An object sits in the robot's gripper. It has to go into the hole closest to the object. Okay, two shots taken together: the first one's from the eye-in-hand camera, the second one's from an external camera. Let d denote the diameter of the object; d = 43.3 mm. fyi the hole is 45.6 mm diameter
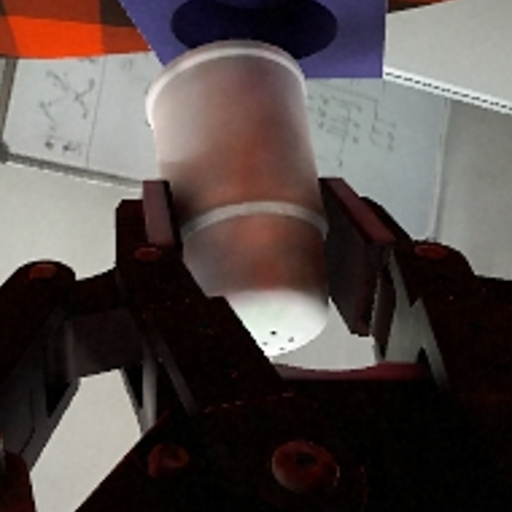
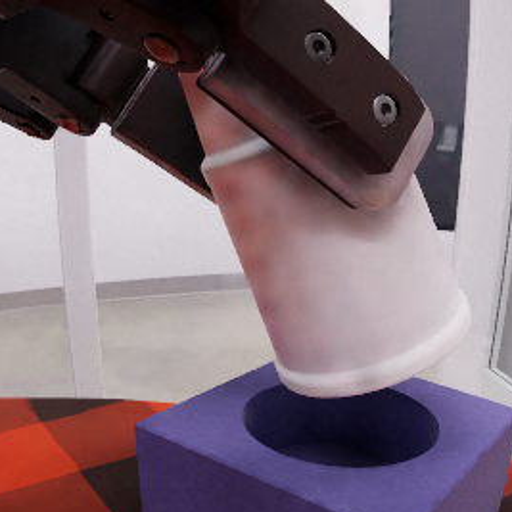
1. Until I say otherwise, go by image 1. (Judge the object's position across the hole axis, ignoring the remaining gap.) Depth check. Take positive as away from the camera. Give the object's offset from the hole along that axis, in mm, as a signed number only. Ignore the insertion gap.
+2.6
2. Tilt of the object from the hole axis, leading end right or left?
left
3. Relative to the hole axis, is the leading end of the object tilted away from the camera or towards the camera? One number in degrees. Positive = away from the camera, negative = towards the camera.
+22
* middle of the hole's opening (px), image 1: (251, 30)
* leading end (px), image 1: (223, 96)
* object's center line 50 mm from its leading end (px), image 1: (250, 252)
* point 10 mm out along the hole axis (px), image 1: (247, 62)
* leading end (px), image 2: (374, 341)
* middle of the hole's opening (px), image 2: (341, 417)
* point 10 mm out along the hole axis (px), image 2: (344, 376)
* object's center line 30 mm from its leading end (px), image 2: (323, 212)
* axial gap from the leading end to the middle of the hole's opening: 19.4 mm
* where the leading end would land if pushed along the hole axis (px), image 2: (366, 422)
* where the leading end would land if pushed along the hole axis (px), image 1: (231, 33)
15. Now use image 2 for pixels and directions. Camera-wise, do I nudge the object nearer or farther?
farther
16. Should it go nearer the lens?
No
